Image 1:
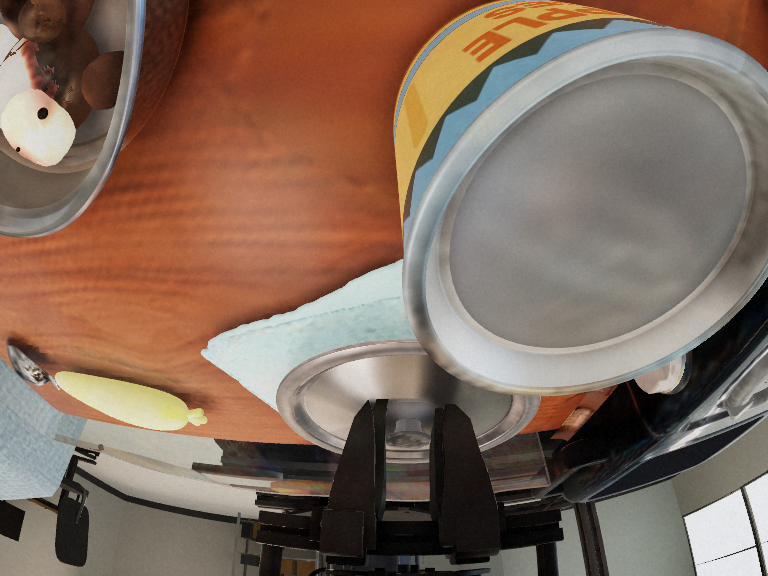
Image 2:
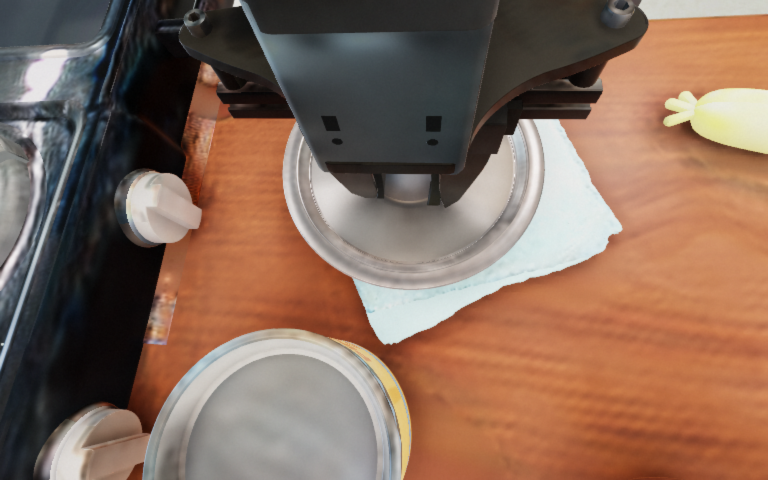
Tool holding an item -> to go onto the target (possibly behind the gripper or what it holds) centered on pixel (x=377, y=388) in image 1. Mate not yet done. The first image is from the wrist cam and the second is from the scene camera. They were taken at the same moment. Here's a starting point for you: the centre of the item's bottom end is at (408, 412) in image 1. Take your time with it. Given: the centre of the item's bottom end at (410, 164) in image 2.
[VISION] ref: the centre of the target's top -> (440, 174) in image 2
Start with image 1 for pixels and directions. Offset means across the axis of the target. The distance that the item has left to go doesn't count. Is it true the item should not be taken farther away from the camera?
No
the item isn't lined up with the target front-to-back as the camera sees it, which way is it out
forward, toward the camera
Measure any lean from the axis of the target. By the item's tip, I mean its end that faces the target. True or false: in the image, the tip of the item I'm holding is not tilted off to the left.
True
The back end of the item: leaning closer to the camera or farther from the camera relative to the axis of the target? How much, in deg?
1° closer
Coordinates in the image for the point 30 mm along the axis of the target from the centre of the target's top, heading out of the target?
(379, 456)
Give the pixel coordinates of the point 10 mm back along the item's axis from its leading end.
(408, 436)
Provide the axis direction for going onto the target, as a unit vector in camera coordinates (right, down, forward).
[-0.02, -0.70, 0.71]
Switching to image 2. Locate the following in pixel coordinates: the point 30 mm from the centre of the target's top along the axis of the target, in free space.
(439, 135)
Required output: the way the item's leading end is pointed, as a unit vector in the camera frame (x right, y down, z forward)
[0.09, 0.28, 0.96]
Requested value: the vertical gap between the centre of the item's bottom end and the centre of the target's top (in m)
0.013
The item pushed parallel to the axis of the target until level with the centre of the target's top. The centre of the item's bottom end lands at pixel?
(412, 178)
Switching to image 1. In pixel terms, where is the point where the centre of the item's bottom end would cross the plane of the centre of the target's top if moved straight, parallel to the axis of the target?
(406, 384)
